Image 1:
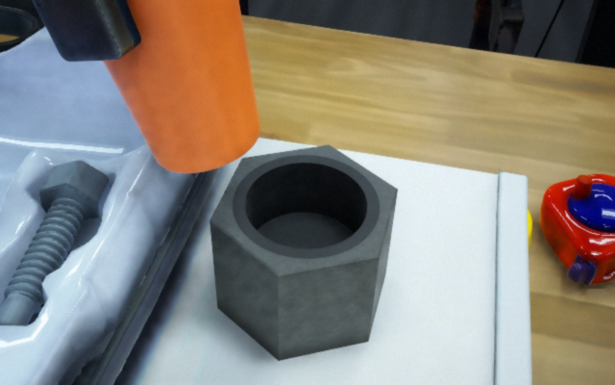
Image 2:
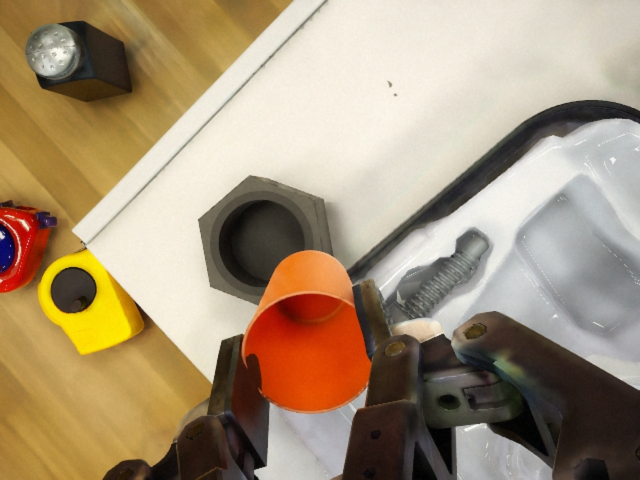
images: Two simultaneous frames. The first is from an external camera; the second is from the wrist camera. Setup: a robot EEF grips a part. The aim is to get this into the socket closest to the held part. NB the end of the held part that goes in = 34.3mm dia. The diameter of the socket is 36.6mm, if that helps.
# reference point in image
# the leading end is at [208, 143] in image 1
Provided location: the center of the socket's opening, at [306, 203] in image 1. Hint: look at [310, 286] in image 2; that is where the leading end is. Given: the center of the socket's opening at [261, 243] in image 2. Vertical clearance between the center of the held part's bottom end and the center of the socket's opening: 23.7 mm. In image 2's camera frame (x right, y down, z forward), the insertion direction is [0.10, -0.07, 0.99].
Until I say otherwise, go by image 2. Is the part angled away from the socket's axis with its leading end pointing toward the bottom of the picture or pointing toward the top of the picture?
up
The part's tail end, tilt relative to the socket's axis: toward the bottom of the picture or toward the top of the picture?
down
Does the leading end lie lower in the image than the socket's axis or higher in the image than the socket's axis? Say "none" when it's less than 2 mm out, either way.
lower
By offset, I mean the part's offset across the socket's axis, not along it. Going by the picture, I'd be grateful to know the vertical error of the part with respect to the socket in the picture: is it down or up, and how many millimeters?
Down, 14.2 mm
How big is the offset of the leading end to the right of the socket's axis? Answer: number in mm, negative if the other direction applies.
23.2
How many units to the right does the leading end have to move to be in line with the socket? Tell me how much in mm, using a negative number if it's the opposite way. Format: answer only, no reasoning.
-23.2
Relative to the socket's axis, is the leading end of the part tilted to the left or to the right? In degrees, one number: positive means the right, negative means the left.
-6
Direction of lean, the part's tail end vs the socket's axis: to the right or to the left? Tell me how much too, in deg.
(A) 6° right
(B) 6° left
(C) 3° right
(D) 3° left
A
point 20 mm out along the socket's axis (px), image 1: [307, 151]
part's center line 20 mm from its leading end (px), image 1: [186, 79]
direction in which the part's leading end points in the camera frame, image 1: [0.21, 0.80, 0.56]
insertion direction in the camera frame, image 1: [-0.02, 0.73, 0.68]
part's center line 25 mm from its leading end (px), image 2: [309, 316]
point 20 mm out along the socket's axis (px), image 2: [251, 247]
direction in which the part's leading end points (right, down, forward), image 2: [-0.01, -0.32, 0.95]
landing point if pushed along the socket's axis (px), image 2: [316, 278]
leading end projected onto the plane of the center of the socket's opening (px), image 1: [214, 205]
